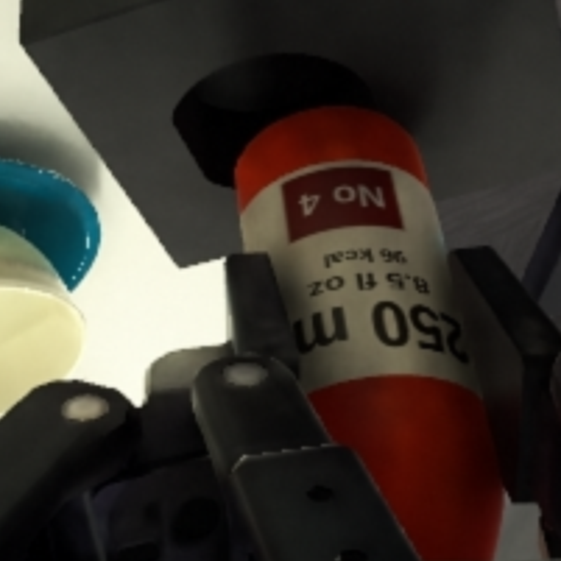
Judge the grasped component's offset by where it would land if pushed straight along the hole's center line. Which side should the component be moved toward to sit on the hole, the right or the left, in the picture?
left

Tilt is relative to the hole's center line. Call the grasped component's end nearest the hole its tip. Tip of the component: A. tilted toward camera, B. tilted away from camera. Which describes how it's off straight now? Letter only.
B

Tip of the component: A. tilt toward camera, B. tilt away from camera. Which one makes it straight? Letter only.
A

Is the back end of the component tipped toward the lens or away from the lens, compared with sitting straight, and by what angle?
Toward the lens, 3°

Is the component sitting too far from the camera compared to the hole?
Yes

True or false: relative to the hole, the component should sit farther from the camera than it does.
False

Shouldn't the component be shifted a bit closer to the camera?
Yes
